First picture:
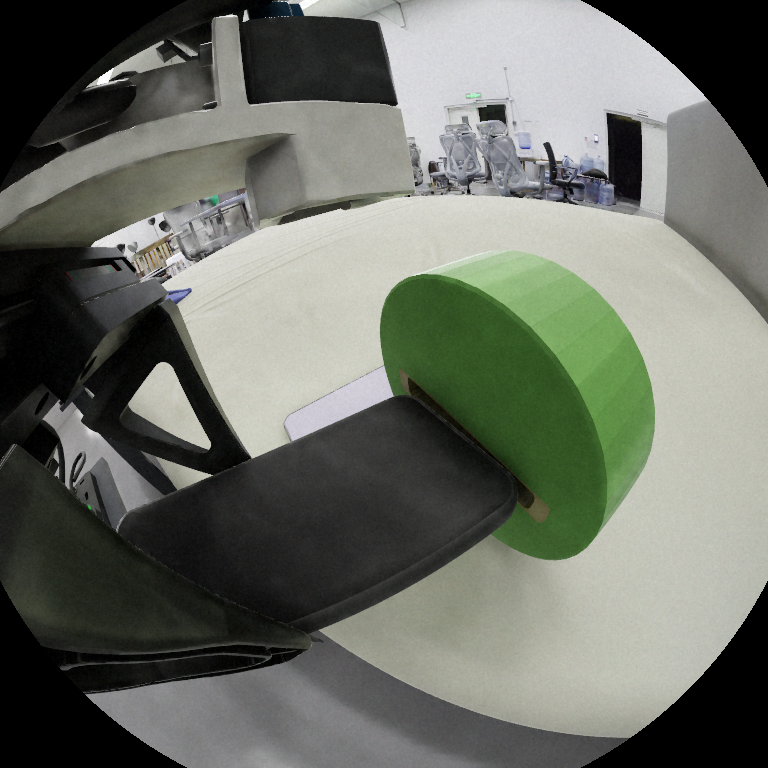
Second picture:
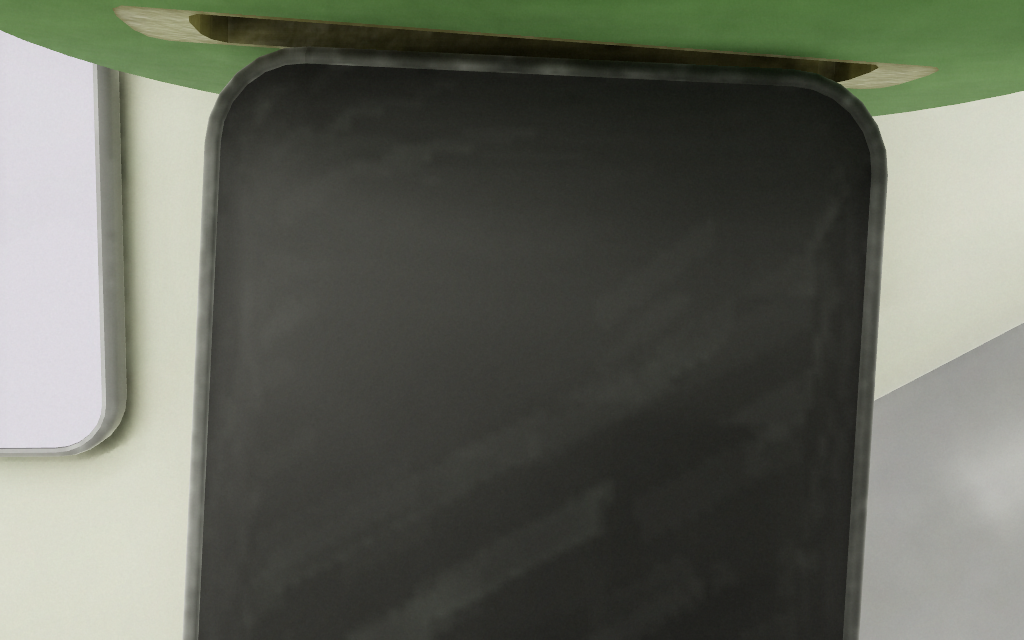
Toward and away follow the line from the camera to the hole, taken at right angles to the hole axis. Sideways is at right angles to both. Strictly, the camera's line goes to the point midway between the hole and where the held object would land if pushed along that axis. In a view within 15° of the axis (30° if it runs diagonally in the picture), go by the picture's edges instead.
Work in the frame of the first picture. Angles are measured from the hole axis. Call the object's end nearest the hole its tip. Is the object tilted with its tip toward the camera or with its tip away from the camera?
It's tilted 3.0° with its tip away from the camera.

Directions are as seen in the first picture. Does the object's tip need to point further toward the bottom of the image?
No

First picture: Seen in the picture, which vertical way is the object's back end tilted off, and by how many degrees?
Up, 3.2°

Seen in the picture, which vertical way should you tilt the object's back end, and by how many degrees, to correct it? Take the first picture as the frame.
Down, 3.2°

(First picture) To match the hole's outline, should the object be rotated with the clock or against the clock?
with
